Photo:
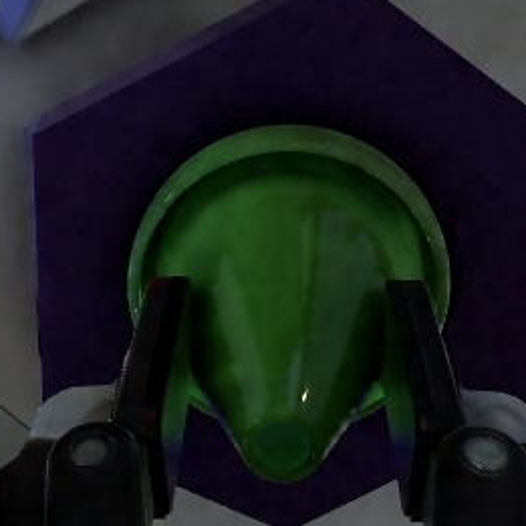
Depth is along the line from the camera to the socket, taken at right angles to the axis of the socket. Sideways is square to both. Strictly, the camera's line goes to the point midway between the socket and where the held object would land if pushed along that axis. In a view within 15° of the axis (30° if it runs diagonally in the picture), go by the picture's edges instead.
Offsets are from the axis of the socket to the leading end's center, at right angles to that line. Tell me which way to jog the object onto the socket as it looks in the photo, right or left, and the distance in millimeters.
Right, 3.7 millimeters

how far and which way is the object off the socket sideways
3.7 mm left

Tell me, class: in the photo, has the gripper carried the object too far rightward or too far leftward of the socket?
It has carried it too far leftward.

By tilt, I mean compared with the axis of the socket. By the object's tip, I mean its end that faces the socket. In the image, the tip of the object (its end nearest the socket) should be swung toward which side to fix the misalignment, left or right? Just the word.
left

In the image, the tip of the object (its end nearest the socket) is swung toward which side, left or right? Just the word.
right

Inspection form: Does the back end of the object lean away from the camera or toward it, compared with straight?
The back end leans 8.7° toward the camera.

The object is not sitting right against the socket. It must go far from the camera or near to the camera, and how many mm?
Far from the camera, by 12.1 mm.

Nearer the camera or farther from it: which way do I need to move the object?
Farther from it.

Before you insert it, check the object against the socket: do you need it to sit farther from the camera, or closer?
Farther
